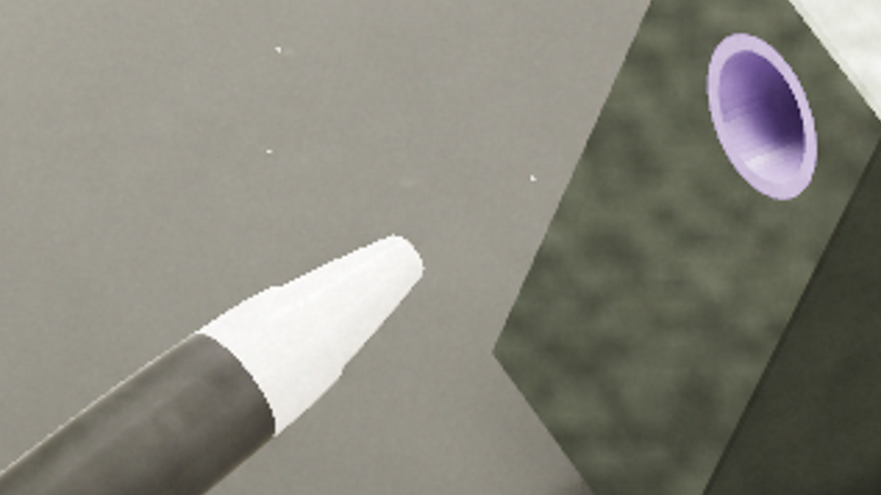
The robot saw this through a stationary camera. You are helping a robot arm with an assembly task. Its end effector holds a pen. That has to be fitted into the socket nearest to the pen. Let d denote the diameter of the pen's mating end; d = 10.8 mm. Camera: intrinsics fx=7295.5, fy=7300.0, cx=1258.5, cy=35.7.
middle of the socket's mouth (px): (761, 116)
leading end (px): (408, 254)
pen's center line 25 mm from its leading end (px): (171, 432)
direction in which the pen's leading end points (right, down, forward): [0.70, -0.55, 0.46]
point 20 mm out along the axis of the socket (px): (569, 190)
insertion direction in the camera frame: [0.74, -0.29, 0.61]
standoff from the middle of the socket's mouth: 33.3 mm
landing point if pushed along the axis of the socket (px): (731, 131)
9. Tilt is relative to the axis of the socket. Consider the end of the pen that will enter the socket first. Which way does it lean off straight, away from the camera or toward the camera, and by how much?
Toward the camera, 9°
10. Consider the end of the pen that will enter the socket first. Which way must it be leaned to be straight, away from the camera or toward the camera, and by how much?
Away from the camera, 9°
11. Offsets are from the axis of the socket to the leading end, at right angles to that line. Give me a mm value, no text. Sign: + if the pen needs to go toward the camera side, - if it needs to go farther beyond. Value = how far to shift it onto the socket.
5.0
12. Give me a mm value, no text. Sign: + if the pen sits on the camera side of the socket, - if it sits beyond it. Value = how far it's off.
-5.0
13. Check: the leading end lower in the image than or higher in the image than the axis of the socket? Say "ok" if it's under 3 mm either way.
ok
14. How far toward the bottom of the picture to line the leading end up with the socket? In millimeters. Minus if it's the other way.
-0.2
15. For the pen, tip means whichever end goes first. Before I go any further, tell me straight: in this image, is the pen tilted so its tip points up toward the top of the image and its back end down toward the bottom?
Yes
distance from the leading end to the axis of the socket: 5.0 mm
